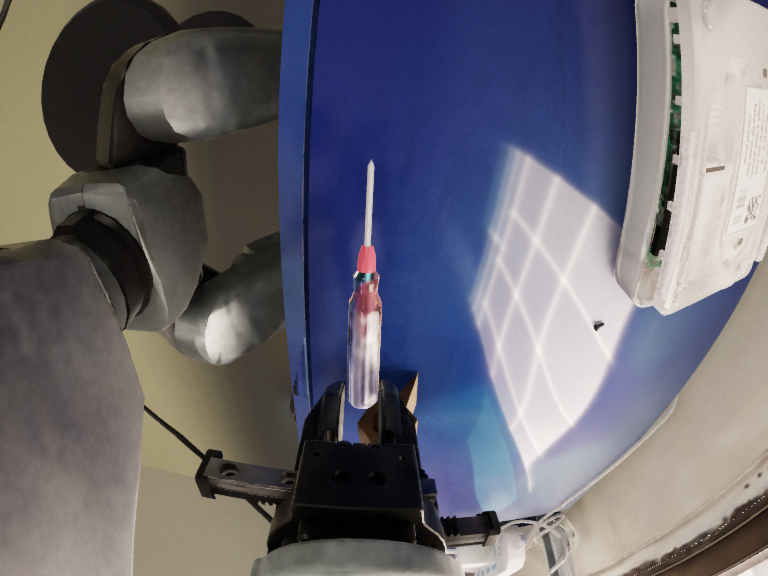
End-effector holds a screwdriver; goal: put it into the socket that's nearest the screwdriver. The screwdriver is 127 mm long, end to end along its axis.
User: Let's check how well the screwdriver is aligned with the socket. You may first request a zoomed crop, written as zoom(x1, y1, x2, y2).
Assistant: zoom(280, 260, 490, 470)
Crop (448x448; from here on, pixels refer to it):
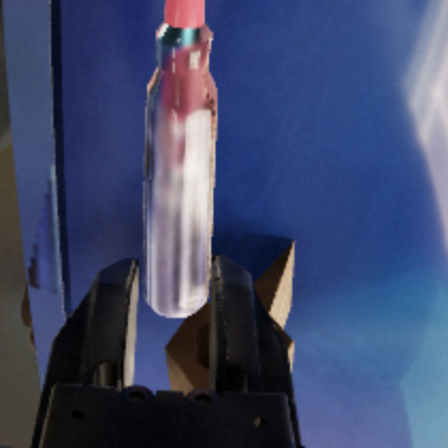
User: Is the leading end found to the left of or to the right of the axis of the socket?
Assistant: Left
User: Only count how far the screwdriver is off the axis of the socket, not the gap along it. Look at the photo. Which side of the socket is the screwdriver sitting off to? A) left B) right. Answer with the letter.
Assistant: A
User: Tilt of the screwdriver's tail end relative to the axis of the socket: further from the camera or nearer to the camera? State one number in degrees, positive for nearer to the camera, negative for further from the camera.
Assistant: -11.5
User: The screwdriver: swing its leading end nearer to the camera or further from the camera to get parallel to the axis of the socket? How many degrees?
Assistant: Further, 11.5 degrees
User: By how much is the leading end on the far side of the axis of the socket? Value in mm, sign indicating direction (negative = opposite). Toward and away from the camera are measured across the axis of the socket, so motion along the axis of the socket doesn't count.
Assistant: -4
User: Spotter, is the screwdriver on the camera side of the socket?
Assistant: Yes
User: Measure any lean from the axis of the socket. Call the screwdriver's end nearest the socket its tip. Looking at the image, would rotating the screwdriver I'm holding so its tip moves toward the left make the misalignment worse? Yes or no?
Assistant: Yes
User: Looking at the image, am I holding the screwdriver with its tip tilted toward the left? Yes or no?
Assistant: Yes
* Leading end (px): [175, 304]
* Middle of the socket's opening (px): [229, 344]
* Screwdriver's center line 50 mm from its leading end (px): [180, 136]
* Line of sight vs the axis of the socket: 34.0 degrees
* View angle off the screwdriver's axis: 48.8 degrees
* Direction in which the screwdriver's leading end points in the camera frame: [-0.05, 0.92, 0.39]
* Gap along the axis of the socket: 26 mm
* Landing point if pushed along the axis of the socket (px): [181, 357]
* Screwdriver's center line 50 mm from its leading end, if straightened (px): [159, 163]
